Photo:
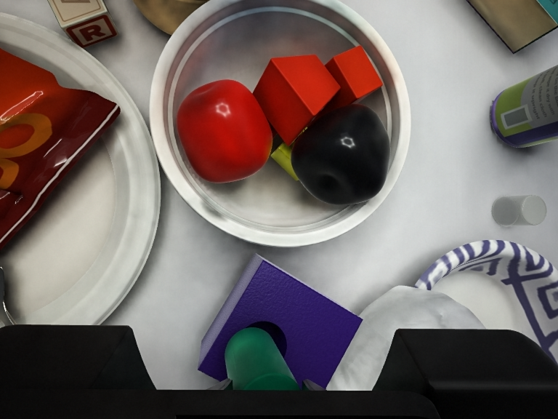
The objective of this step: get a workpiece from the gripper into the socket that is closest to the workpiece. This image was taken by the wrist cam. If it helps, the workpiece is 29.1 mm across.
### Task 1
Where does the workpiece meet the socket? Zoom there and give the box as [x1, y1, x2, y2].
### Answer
[160, 260, 310, 410]
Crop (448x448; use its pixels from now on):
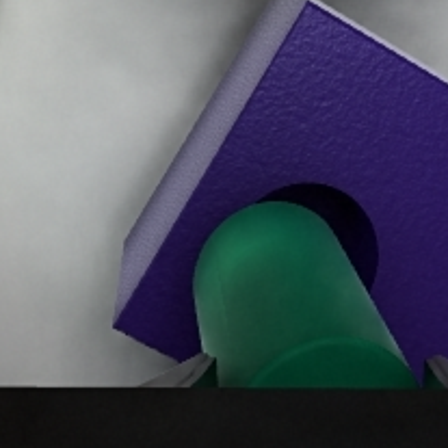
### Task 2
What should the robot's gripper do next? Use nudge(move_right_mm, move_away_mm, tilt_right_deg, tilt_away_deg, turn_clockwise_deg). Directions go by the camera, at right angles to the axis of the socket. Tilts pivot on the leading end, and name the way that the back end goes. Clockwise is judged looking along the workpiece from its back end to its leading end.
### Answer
nudge(7.0, 0.0, -2, -2, 0)
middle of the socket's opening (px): [303, 260]
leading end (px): [269, 276]
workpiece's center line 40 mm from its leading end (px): [305, 380]
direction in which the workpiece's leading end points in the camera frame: [-0.22, 0.01, 0.98]
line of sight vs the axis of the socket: 21°
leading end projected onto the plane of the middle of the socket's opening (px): [268, 273]
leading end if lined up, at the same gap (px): [304, 263]
